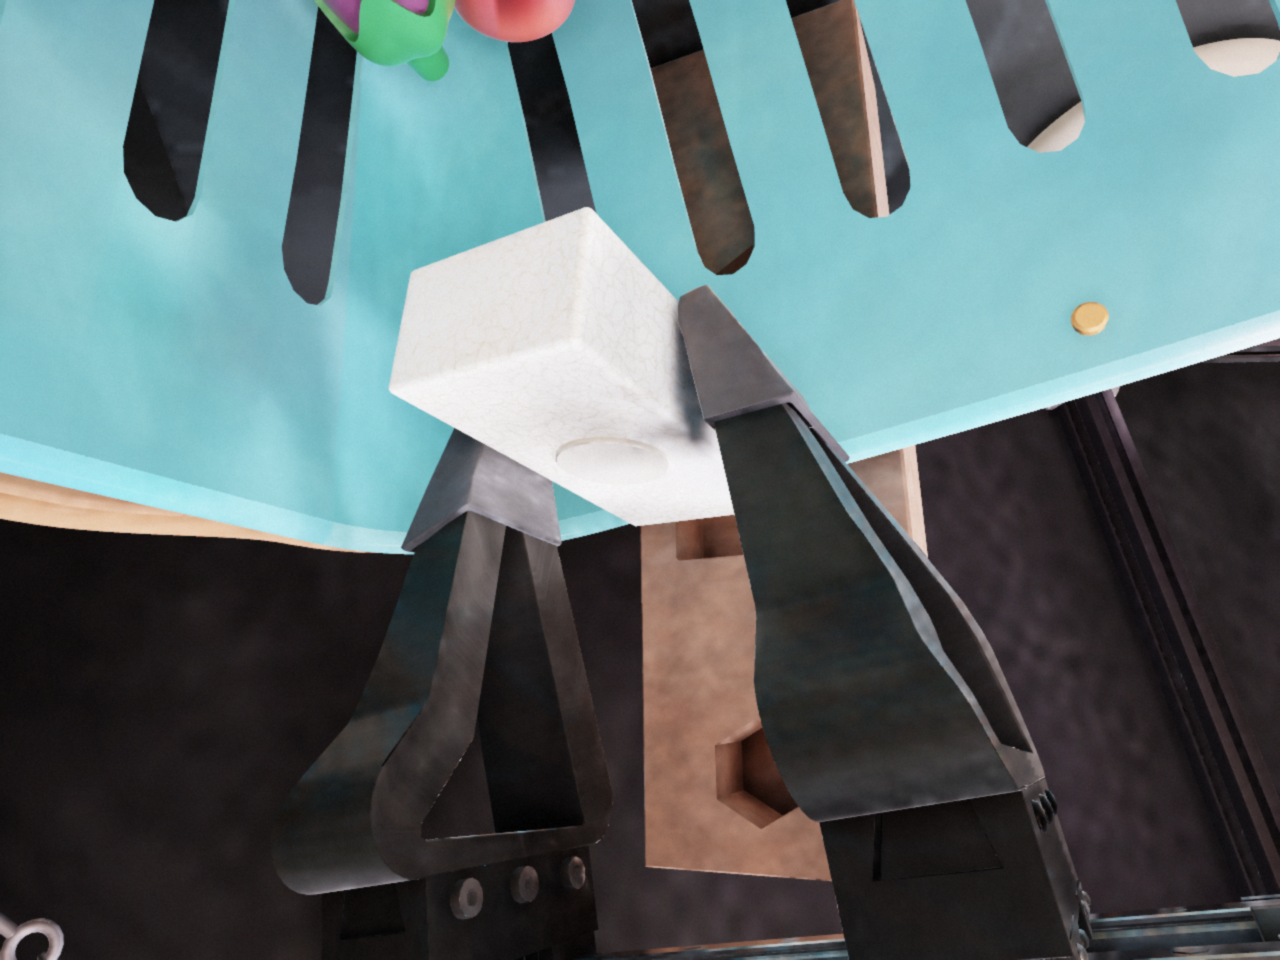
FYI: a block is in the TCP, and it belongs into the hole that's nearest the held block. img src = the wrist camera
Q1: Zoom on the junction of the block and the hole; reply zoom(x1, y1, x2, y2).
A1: zoom(250, 20, 860, 630)
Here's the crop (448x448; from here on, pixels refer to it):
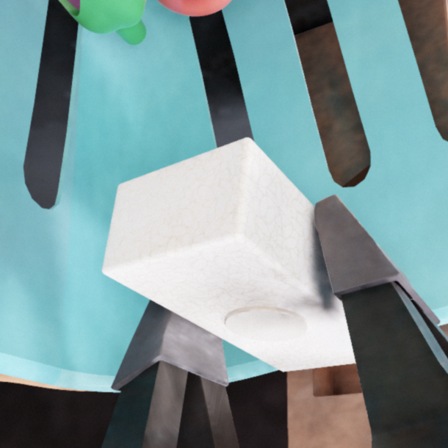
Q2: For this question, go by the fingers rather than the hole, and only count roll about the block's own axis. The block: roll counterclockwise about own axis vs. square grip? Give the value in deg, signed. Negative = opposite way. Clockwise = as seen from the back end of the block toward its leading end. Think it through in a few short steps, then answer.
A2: Across its leading end, its midline runs from (334, 366) to (336, 297)
Square in the fingers, that would run from (341, 365) to (329, 299)
So it's rolled about 12° clockwise
=> -12
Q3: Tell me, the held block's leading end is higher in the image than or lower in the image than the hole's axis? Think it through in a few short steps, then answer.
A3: Leading end at (335, 331), hole at (363, 358)
Gap along the axis ≈ 20.4 mm
Pushed straight in, it lands at (357, 347)
Its miss has a component of 11.0 px up in the image
Scale that way ≈ 3.16 px/mm
Offset = 11.0 / 3.16 = 3.5 mm
=> Higher
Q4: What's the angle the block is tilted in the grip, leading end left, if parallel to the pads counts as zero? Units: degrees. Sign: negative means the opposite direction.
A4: -1
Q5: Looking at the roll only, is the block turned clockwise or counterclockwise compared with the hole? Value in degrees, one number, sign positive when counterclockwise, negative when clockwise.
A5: -2
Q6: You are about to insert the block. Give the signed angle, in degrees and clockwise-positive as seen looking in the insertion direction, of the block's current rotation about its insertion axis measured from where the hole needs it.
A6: +2°
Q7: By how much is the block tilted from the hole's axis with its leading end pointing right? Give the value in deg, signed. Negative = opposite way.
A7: 7
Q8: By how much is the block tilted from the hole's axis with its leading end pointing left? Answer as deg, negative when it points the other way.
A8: -7
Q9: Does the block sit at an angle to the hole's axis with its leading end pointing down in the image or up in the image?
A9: Down
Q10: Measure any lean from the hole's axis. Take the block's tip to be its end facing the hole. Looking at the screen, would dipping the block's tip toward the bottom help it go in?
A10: No
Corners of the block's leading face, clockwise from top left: (286, 306), (391, 287), (392, 360), (282, 372)
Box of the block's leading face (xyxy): [282, 287, 392, 372]
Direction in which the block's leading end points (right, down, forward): [0.51, 0.33, 0.79]
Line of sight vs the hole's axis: 21°
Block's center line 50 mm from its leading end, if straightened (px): (251, 270)
